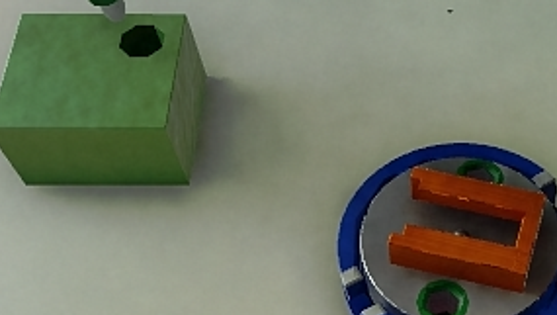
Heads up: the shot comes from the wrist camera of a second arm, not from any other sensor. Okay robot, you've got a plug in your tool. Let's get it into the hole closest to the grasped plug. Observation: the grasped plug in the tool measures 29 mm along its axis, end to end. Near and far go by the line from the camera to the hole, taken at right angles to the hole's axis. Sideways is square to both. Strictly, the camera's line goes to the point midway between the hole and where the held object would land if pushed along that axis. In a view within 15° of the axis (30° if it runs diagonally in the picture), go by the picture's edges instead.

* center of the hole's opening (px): [142, 40]
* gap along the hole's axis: 11.3 mm
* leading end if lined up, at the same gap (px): [129, 11]
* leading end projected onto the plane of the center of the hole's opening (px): [130, 45]
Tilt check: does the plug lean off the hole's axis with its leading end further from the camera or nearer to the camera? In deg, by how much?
0°
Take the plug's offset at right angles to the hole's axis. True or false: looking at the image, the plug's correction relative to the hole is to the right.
True
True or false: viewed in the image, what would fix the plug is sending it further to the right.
True
